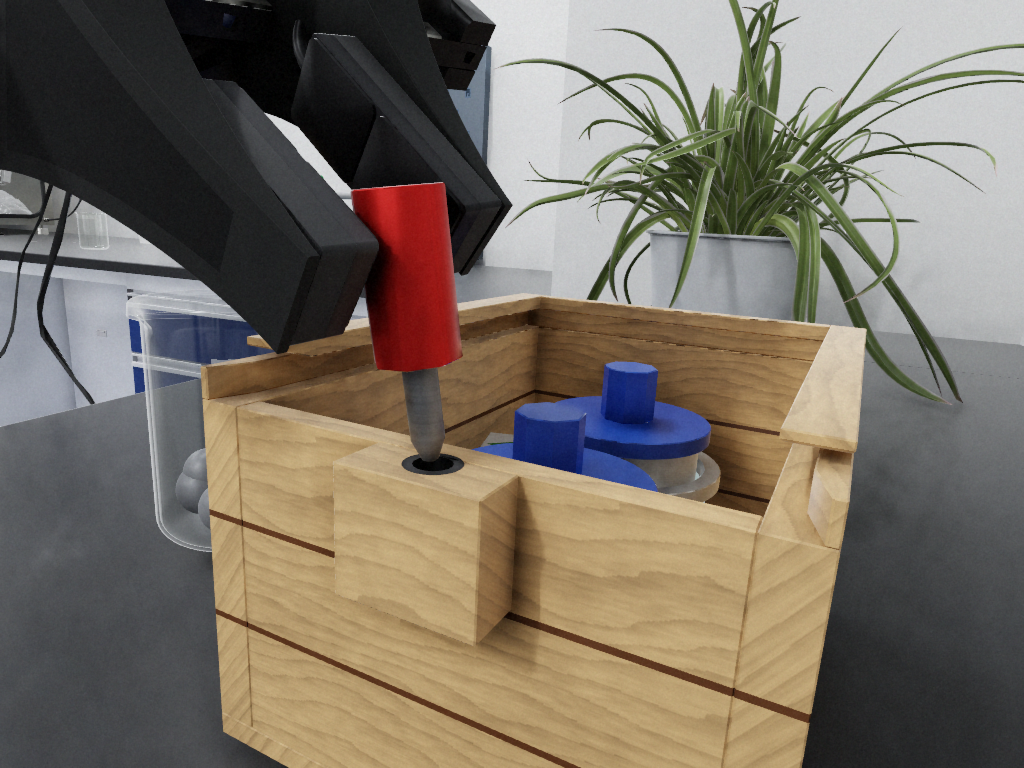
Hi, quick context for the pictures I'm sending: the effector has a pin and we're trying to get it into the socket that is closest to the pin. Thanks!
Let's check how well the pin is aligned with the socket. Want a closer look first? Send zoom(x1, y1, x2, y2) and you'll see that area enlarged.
zoom(310, 250, 540, 480)
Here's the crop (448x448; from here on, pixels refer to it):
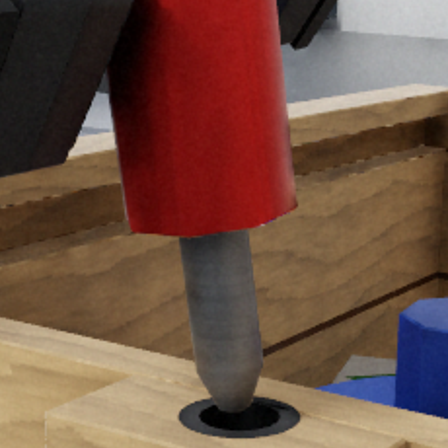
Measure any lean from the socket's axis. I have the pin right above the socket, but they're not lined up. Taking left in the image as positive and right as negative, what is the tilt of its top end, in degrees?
8°
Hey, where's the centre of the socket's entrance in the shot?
(239, 416)
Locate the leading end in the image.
(234, 407)
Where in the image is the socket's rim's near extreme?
(239, 430)
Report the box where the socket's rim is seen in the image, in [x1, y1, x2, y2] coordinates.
[199, 402, 280, 430]
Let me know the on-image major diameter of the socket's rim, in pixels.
81 px
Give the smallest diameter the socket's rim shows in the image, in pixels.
28 px
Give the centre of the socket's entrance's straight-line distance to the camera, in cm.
12.0 cm
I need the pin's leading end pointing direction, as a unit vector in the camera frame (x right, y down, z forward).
[0.08, 0.95, 0.29]
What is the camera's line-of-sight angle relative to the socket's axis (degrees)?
69 deg
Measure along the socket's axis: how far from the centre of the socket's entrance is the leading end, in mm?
0.9 mm
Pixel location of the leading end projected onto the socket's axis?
(239, 406)
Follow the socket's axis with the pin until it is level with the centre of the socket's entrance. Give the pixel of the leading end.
(234, 417)
